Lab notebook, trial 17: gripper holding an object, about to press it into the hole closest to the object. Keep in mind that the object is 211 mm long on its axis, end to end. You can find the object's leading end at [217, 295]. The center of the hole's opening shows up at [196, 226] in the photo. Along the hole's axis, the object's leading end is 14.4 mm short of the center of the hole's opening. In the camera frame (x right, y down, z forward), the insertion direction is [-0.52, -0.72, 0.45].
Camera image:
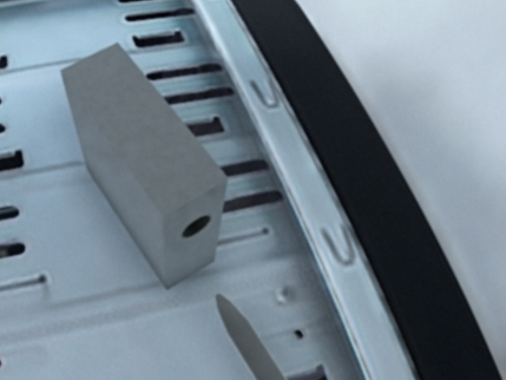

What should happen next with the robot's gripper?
Swing the object's rear end 2.6° right and 10.3° away from the camera, pivoting on its leading end. Shift the object 4.9 mm right and 4.0 mm towards the camera. Then slide it straight in.
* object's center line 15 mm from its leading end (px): [252, 351]
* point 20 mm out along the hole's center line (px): [249, 299]
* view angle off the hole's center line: 70.7°
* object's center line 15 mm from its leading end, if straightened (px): [257, 351]
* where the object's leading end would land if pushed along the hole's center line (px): [181, 244]
